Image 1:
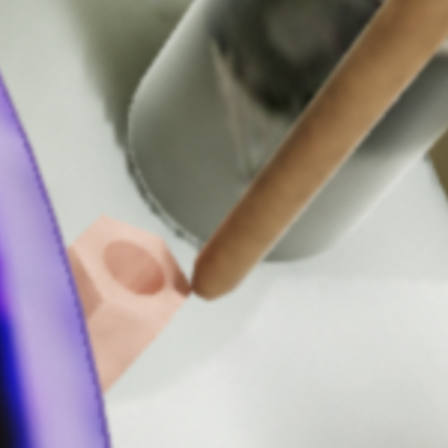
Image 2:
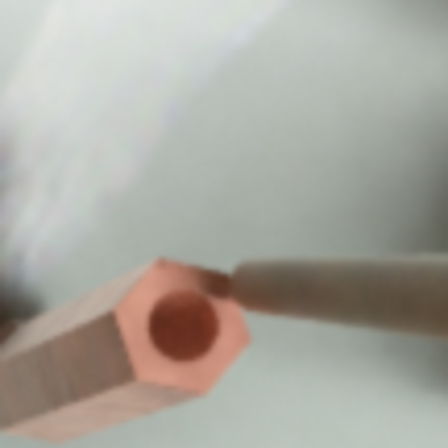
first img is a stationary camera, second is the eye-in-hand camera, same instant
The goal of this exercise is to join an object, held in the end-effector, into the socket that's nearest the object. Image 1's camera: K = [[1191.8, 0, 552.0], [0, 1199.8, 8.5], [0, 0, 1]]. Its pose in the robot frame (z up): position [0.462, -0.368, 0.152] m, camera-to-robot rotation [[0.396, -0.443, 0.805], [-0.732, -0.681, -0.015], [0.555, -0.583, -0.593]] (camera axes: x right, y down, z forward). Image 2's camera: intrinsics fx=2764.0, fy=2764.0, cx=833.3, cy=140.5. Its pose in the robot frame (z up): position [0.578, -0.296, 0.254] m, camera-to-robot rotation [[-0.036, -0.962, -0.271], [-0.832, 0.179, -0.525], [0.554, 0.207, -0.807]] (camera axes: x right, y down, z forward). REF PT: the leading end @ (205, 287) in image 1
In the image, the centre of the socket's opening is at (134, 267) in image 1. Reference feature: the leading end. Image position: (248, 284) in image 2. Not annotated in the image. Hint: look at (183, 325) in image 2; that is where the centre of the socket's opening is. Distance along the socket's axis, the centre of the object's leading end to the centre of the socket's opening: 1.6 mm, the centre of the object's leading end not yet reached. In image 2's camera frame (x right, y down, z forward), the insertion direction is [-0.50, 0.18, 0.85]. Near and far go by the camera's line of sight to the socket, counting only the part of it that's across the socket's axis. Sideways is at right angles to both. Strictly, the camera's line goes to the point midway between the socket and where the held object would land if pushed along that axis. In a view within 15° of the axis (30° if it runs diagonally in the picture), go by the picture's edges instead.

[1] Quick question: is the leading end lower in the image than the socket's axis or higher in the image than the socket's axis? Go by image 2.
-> Higher
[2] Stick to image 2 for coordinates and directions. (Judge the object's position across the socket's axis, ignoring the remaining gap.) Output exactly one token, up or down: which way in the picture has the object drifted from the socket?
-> up
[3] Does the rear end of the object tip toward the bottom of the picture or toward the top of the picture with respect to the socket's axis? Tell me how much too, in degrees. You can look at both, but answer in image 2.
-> Down, 8°
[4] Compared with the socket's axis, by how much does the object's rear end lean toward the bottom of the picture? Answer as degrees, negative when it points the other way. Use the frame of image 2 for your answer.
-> 8
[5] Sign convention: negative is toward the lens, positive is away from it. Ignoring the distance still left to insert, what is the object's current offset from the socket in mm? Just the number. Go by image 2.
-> 5
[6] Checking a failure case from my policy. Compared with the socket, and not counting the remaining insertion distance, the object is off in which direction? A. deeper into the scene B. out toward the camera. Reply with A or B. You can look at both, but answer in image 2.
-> A
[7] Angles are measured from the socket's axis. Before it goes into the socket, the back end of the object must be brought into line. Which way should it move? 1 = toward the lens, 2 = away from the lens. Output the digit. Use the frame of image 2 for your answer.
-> 2
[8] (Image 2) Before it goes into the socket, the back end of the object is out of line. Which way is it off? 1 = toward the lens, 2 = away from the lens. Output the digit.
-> 1
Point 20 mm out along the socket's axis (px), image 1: (298, 80)
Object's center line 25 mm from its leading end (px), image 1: (385, 59)
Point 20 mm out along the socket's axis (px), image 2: (274, 289)
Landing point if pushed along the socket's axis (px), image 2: (241, 287)
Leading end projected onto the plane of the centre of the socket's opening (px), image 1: (193, 301)
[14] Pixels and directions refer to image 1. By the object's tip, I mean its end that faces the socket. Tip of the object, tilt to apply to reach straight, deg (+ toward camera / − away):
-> 8°
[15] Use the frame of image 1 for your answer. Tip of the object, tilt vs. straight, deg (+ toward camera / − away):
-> -8°
